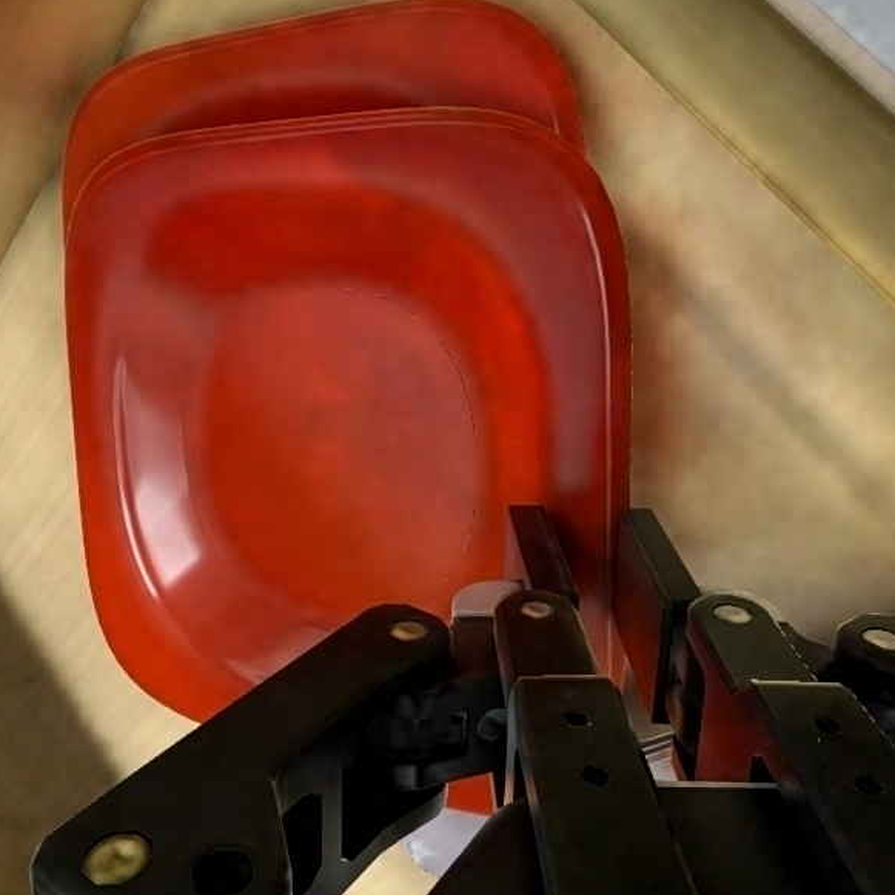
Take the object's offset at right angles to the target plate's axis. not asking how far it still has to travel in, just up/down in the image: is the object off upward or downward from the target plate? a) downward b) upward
a
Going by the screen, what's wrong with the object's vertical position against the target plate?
It's low
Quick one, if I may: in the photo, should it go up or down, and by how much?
Up, 26.6 mm
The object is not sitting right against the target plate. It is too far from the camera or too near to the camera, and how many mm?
Too near to the camera, by 10.7 mm.
